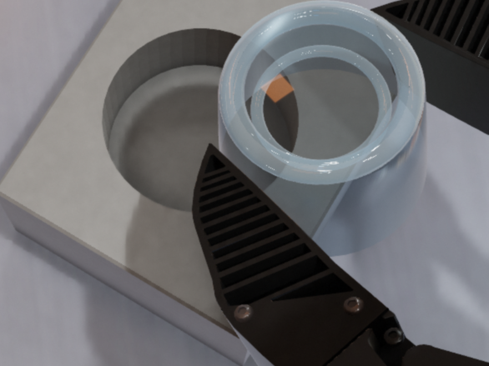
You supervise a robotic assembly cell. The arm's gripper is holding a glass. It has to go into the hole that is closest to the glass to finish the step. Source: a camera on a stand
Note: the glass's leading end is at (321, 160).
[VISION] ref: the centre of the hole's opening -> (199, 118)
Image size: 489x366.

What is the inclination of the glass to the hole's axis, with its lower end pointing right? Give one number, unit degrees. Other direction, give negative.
7
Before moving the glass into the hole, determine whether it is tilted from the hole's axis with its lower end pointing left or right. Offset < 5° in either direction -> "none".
Right
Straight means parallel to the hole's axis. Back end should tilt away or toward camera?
toward
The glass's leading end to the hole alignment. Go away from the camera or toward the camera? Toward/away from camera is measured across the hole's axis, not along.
Away
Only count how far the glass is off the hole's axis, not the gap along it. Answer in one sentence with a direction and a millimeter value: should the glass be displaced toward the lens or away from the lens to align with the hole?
It should be displaced 10.0 mm away from the lens.
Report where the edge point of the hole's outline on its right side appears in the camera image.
(297, 133)
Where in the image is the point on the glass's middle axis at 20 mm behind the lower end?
(321, 128)
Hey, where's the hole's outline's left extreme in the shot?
(103, 102)
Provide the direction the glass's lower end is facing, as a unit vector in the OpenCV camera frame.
[0.21, 0.37, 0.91]
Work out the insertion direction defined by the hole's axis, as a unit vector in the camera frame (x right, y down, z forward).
[0.10, 0.30, 0.95]
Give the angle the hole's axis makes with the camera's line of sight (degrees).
19
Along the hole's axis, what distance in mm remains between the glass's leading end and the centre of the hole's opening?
11.7 mm
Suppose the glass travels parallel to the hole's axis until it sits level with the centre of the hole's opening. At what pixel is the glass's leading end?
(316, 173)
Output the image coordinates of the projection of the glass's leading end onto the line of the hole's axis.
(199, 102)
